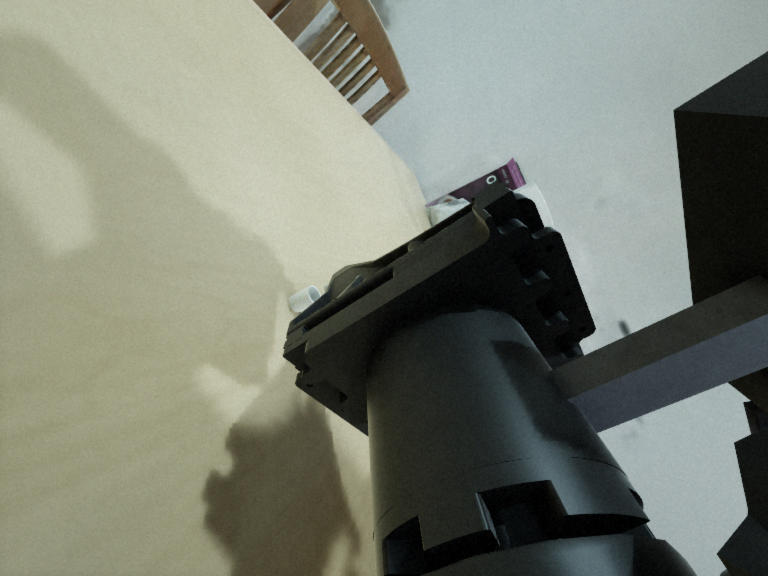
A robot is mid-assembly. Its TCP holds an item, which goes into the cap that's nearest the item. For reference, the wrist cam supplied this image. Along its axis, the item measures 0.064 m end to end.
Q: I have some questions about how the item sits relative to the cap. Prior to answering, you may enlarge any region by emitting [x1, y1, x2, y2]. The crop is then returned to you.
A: [260, 260, 360, 360]
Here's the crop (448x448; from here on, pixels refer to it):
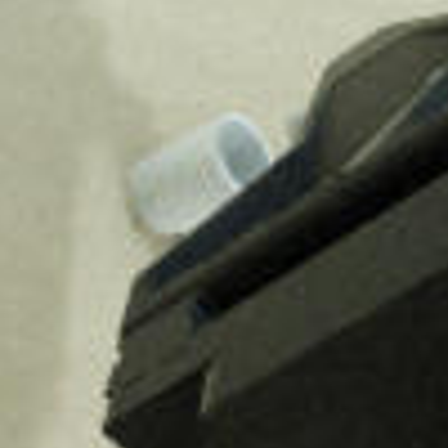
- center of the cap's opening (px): [245, 156]
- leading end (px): [300, 132]
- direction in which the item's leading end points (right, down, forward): [-0.82, 0.20, 0.54]
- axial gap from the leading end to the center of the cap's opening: 15.5 mm
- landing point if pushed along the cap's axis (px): [223, 167]
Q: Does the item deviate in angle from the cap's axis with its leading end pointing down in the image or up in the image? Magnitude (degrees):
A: up, 6°
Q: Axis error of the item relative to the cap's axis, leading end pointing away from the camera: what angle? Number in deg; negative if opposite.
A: 13
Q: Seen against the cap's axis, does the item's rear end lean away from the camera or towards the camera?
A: towards
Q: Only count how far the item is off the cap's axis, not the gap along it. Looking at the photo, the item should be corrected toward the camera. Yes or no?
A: No
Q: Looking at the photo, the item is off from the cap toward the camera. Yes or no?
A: Yes
